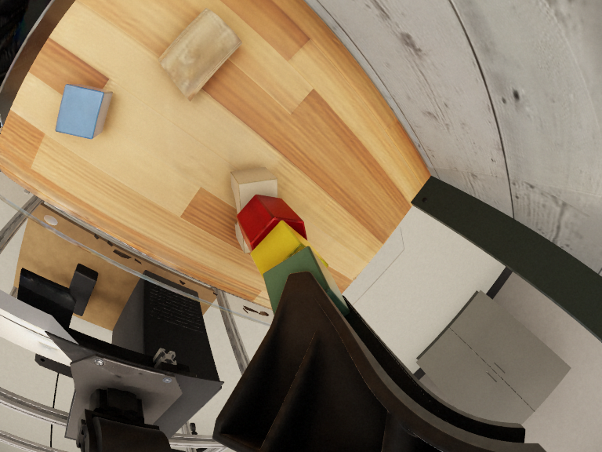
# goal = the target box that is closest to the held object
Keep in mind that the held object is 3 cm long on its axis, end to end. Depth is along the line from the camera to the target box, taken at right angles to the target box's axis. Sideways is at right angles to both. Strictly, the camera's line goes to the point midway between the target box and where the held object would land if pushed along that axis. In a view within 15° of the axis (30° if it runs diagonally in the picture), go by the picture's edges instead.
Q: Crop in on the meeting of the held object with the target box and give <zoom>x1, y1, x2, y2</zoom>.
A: <zoom>220, 200, 340, 320</zoom>
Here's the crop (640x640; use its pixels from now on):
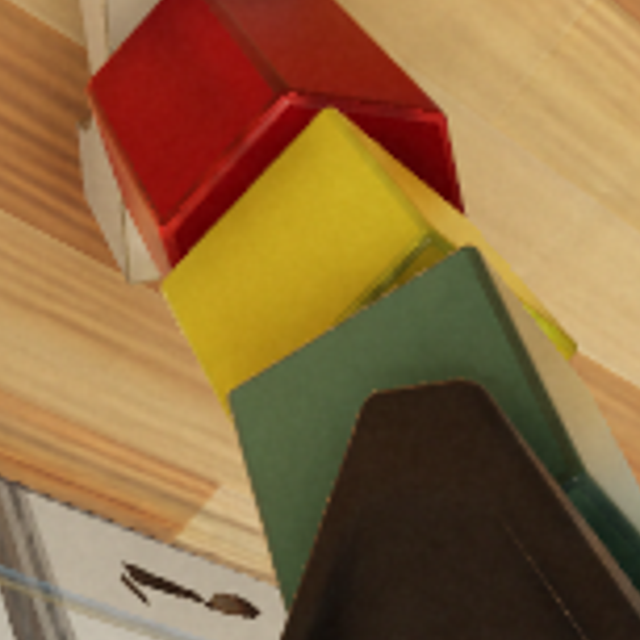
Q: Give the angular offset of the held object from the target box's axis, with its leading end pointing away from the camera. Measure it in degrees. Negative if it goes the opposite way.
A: -3.0
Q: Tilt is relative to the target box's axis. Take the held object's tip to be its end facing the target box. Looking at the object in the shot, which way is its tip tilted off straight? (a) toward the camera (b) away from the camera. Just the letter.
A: a
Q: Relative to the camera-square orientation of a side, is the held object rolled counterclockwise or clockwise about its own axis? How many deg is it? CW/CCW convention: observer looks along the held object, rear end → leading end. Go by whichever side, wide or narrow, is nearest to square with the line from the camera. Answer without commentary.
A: 14.6 degrees counterclockwise
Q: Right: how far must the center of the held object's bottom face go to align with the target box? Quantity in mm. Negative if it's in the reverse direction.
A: 0
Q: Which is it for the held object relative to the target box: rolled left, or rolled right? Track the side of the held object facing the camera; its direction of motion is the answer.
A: right
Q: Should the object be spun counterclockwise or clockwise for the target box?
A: Counterclockwise
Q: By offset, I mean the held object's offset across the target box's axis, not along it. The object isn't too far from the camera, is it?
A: No, it isn't.
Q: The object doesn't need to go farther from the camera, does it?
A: Yes, it does.
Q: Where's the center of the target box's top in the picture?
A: (418, 393)
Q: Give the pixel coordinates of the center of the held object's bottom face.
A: (414, 390)
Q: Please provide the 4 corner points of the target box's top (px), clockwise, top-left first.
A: (435, 230), (584, 354), (403, 532), (235, 434)
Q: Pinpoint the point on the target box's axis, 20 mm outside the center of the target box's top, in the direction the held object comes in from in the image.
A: (503, 513)
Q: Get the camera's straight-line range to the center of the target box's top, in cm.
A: 15.7 cm
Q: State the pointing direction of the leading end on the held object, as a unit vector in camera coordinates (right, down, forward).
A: [-0.29, -0.58, 0.76]
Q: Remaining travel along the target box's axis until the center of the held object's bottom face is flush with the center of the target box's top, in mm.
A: 5 mm
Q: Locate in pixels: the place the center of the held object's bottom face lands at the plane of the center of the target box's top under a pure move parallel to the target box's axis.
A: (396, 364)
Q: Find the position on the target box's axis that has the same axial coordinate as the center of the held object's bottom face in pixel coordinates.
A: (436, 419)
